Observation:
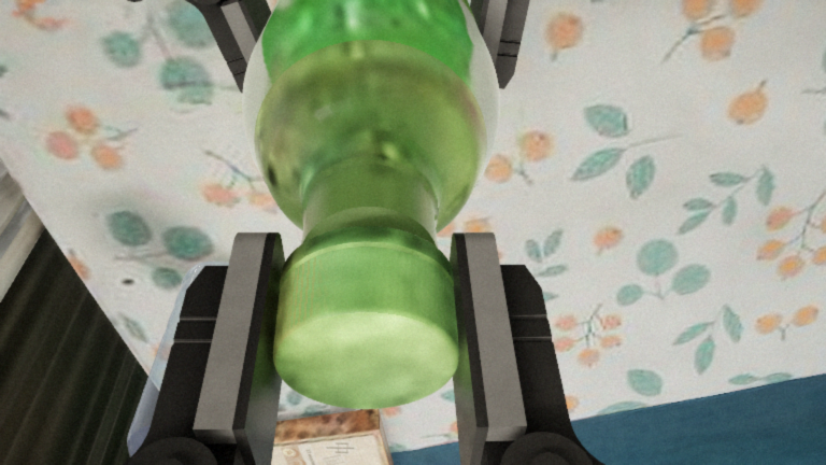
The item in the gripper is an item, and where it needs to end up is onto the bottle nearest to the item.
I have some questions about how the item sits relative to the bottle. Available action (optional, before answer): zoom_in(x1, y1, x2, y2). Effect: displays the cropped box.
zoom_in(250, 150, 490, 390)
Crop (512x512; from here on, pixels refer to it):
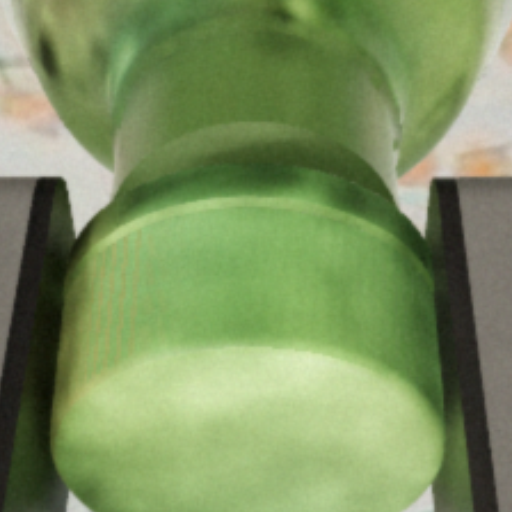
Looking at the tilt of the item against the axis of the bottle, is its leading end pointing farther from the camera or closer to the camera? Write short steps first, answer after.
If it were straight, the item would be seen about 42° from end-on
It's seen about 52° from end-on
Its back end leans 52 - 42 = 10° farther from the camera, so its leading end points closer to the camera
So: closer
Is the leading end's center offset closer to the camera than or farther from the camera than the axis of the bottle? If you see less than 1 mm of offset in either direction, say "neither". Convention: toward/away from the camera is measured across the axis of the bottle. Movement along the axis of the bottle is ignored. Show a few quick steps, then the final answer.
Leading end at x=252, y=285, bottle at x=254, y=243
Gap along the axis ≈ 5.1 mm
Pushed straight on, it lands at x=253, y=246
Its miss has a component of 2.6 px farther from the camera
Scale that way ≈ 9.04 px/mm
Offset = 2.6 / 9.04 = 0.3 mm
So: neither
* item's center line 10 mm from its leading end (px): x=250, y=387
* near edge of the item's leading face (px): x=256, y=160
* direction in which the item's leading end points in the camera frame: [-0.03, -0.74, 0.67]
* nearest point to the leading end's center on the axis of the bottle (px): x=253, y=283
